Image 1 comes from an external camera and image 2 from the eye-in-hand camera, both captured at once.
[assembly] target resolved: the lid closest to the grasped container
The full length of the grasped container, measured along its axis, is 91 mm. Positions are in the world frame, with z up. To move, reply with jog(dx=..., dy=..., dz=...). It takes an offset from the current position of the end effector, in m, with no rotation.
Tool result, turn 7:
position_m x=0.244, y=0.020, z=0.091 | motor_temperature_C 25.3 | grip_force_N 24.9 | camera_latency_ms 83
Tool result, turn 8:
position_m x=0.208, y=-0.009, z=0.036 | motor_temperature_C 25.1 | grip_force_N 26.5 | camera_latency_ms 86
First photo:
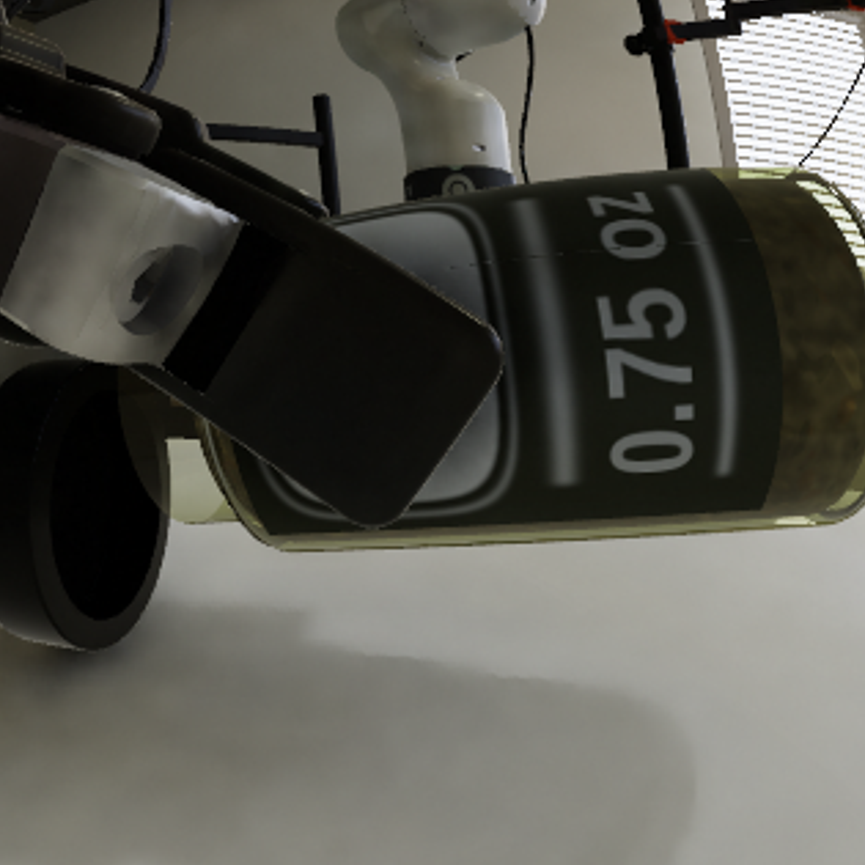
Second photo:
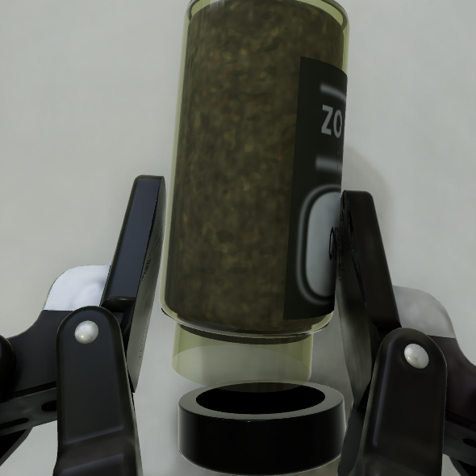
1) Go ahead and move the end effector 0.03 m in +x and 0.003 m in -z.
jog(dx=0.030, dy=0.000, dz=-0.003)

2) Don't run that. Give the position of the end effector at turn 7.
x=0.244, y=0.020, z=0.091
